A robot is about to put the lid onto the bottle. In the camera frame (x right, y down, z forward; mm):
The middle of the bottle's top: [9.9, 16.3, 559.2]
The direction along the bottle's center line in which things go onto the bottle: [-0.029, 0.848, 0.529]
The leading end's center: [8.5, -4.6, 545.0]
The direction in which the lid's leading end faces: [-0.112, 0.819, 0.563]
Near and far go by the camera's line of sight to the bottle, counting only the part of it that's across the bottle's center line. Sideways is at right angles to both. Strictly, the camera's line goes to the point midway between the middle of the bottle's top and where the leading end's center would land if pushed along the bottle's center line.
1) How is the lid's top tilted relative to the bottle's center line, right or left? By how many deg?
5 degrees right
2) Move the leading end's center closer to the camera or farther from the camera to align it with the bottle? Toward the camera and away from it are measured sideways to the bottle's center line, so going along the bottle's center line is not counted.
farther
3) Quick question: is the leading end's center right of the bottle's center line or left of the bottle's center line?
left
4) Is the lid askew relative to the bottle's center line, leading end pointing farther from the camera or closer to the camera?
farther
